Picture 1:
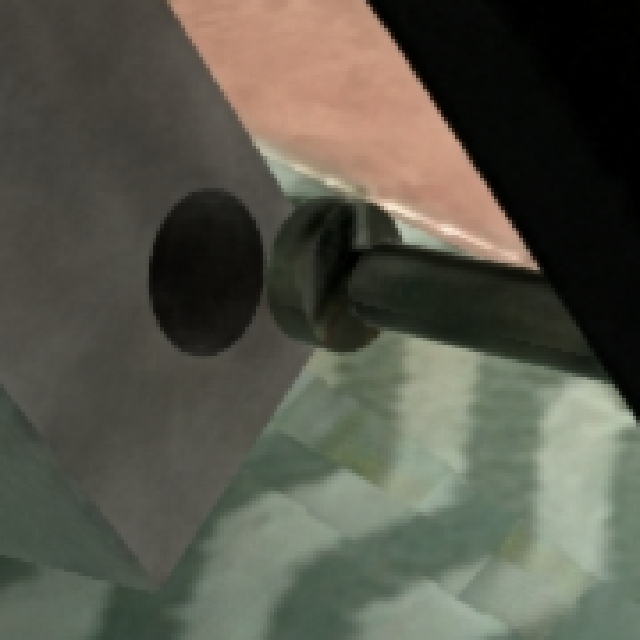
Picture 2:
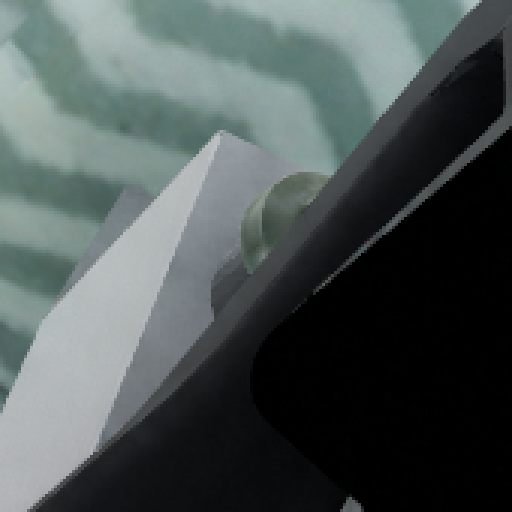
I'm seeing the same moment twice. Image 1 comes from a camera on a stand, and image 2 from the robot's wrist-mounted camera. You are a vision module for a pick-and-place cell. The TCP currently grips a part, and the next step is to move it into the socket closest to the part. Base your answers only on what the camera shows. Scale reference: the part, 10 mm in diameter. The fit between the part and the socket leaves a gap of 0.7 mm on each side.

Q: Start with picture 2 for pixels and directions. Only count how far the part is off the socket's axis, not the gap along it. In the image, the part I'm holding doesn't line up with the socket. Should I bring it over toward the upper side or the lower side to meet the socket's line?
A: lower
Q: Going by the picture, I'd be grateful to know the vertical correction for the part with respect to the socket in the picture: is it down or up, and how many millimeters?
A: Down, 1.6 mm
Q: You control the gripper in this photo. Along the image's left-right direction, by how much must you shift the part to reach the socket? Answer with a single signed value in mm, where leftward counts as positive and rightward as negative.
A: -2.0 mm
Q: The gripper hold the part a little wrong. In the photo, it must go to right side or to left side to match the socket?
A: Right side
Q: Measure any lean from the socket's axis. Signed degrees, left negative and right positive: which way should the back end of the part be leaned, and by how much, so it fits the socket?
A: -6°
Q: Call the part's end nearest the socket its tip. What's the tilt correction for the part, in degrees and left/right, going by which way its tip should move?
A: 6° right
